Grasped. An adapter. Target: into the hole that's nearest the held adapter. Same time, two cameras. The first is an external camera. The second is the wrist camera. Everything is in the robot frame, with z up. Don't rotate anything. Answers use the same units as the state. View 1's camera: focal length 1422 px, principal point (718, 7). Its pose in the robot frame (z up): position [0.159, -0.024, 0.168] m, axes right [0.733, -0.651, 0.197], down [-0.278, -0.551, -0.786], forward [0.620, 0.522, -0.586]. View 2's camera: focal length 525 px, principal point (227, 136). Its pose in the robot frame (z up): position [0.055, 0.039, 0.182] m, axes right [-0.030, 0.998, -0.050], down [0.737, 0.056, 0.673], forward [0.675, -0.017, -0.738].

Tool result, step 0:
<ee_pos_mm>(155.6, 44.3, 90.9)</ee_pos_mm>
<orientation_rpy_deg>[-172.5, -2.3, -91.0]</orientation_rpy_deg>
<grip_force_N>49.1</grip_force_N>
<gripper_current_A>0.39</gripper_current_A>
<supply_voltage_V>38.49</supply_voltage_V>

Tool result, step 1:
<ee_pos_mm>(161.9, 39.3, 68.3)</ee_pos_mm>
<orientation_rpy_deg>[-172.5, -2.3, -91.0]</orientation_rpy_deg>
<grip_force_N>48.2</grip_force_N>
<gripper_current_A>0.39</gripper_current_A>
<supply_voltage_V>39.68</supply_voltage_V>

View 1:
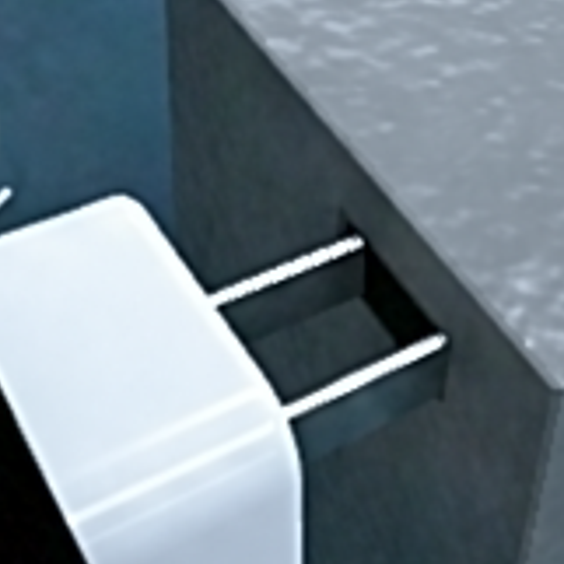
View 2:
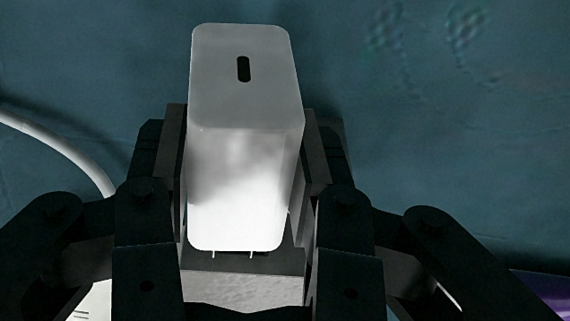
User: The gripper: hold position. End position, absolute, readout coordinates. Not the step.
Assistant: (161.9, 39.3, 68.3)

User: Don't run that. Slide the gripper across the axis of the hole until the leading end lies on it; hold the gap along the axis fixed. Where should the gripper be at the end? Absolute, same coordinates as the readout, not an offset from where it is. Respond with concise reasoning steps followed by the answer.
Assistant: Now at (161.9, 39.3, 68.3)
Move by (0.0, 4.0, -3.9)
x: 161.9 + 0.0 = 161.9
y: 39.3 + 4.0 = 43.3
z: 68.3 - 3.9 = 64.4
Answer: (161.9, 43.3, 64.4)

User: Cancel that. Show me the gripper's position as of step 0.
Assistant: (155.6, 44.3, 90.9)

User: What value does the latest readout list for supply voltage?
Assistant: 39.68 V
